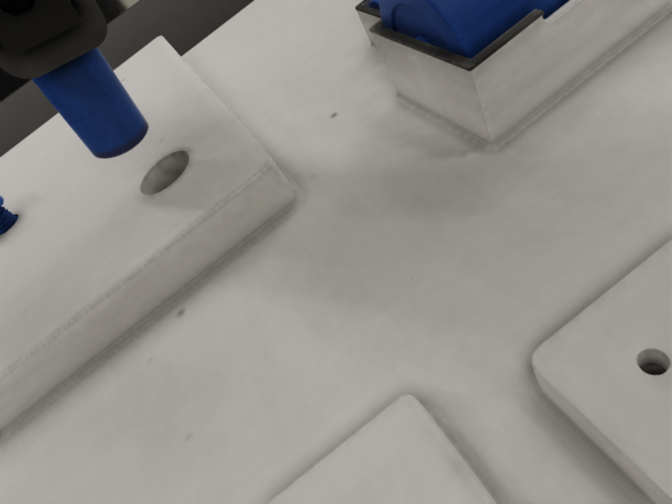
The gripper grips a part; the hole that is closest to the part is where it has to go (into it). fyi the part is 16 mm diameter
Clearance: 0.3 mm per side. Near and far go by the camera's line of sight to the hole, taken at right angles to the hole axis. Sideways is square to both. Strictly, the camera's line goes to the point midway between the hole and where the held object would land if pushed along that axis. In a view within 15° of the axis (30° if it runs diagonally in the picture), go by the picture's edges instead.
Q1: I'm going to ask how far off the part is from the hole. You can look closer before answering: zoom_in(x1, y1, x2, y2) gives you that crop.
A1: zoom_in(30, 40, 240, 250)
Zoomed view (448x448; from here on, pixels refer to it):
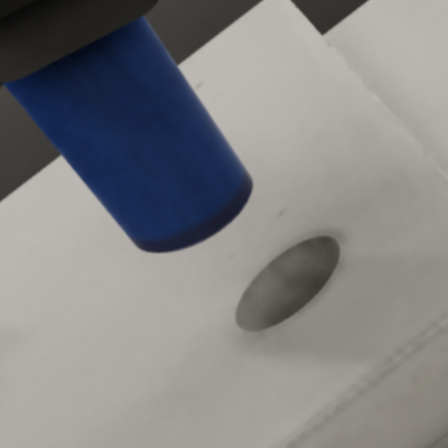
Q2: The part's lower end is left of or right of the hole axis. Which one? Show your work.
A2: Leading end at (195, 212), hole at (286, 282)
Gap along the axis ≈ 14.1 mm
Pushed straight in, it lands at (274, 291)
Its miss has a component of 14.9 px left
Scale that way ≈ 7.66 px/mm
Offset = 14.9 / 7.66 = 1.9 mm
So: Left
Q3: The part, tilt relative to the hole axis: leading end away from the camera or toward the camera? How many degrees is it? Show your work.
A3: If it were straight, the part would be seen about 71° from end-on
It's seen about 65° from end-on
Its back end leans 71 - 65 = 6° toward the camera, so its leading end points away from the camera
So: Away, 6°
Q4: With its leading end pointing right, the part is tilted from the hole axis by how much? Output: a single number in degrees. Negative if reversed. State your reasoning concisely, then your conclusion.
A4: Leading end at (195, 212)
20 mm back along its center line: (86, 65)
If it were straight, that would be at (59, 76)
The difference has a component of 27.4 px right
At about 9.33 px/mm, that's 27.4 / 9.33 = 2.9 mm
Its back end leans asin(2.9 / 20) = 8° that way, so its leading end points left
So: -8
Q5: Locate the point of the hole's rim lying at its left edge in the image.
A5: (237, 325)
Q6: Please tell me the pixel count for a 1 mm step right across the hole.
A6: 7.7
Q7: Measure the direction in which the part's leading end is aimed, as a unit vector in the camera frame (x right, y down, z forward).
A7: [0.26, 0.62, 0.74]
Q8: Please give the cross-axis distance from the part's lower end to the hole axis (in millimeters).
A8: 2.0 mm
